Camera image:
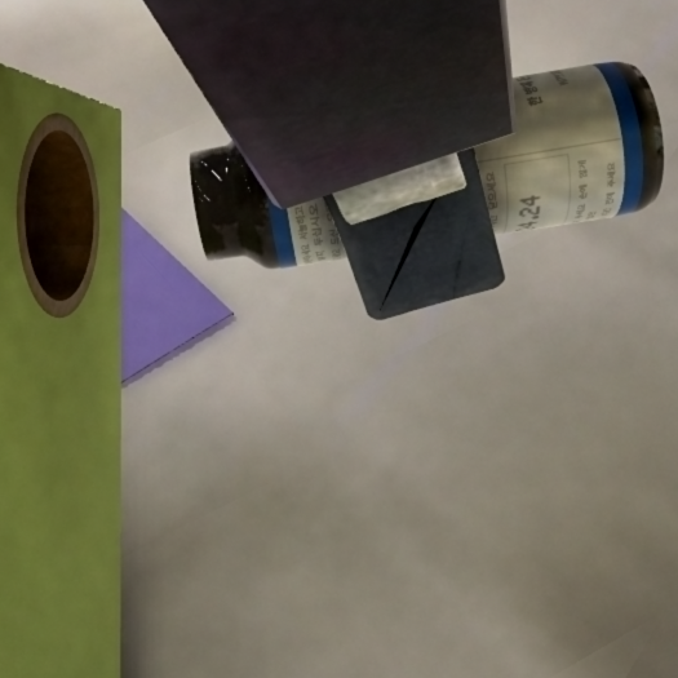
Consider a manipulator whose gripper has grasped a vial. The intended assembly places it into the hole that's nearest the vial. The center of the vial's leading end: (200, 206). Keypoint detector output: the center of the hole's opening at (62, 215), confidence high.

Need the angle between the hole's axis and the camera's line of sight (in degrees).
66°
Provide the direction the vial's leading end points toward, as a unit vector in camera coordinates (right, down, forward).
[-0.98, 0.16, 0.10]
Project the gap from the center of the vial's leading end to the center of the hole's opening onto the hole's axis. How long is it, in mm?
23.9 mm
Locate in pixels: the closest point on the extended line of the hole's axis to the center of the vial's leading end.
(198, 214)
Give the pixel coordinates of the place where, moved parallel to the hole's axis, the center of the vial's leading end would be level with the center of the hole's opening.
(64, 207)
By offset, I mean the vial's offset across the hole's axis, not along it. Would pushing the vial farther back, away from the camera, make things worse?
Yes
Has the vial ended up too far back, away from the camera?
Yes
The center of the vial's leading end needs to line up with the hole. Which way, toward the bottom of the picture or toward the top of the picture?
down
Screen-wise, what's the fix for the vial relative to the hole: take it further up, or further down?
Take it further down on the screen.
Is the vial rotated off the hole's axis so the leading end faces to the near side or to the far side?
near side
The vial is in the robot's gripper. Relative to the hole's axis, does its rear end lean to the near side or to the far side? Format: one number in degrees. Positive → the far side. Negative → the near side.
10
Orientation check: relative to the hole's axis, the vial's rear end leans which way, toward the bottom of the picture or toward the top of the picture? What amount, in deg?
up, 9°
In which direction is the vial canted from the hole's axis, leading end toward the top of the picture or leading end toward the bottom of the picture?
down
